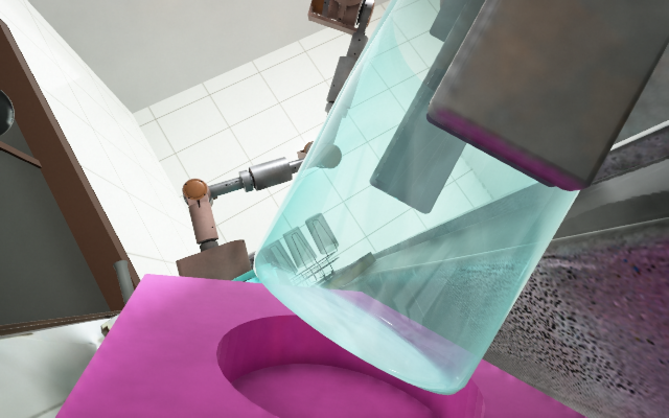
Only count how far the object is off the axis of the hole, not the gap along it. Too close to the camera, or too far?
Too close.

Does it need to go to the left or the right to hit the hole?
right

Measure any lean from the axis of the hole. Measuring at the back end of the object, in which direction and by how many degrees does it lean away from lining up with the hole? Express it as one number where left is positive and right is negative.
-19°

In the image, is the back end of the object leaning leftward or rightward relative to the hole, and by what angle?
Rightward, 19°

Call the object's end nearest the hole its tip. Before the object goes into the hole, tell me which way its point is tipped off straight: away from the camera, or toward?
Toward

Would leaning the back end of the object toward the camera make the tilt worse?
No
